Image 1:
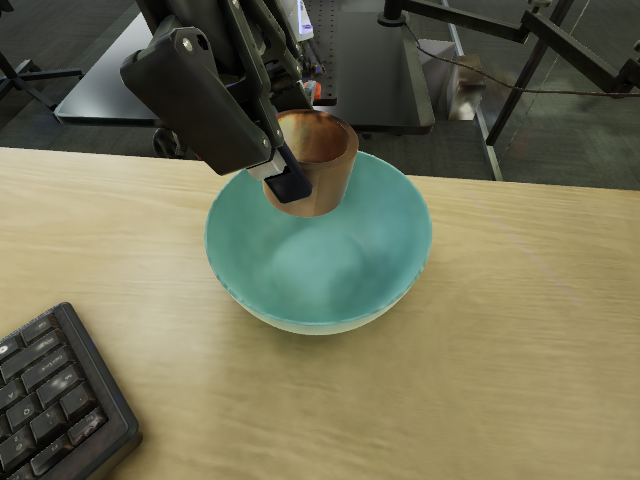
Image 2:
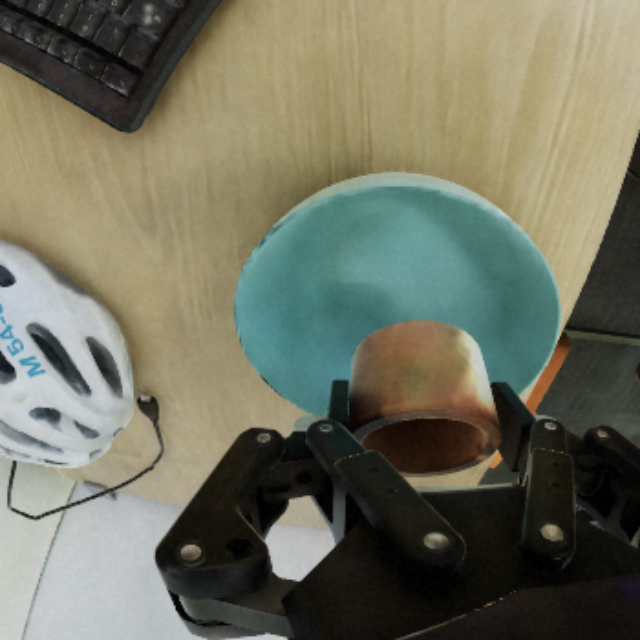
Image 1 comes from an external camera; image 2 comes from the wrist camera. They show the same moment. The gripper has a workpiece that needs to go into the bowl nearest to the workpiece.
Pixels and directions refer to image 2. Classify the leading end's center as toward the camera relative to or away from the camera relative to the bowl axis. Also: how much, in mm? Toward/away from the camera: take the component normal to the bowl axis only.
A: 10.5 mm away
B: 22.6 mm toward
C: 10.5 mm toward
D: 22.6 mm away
C
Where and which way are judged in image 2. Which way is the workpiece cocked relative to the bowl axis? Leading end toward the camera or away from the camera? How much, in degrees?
6° toward
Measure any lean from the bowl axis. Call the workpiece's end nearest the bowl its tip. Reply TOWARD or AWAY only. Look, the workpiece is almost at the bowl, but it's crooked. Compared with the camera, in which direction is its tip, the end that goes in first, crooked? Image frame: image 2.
TOWARD
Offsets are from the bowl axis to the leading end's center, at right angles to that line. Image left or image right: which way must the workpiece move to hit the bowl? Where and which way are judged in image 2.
Image left
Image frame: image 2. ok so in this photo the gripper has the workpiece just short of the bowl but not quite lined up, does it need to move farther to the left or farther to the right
farther to the left
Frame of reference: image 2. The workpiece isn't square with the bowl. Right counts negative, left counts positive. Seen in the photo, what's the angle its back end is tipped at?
-2°
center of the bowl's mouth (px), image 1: (319, 218)
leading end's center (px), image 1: (304, 188)
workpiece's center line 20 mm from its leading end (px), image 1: (306, 167)
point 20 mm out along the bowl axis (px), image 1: (319, 199)
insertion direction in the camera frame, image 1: [0.00, 0.59, 0.81]
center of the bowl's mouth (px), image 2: (397, 344)
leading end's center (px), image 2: (416, 361)
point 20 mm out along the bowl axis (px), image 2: (397, 373)
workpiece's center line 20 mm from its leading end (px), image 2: (419, 398)
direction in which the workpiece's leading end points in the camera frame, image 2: [0.05, -0.80, 0.60]
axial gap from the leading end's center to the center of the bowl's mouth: 22.1 mm
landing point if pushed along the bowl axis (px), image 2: (415, 328)
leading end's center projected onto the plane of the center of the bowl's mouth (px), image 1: (305, 209)
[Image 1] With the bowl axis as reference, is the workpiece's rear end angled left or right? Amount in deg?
6° right
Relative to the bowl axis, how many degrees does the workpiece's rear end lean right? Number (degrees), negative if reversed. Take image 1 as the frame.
6
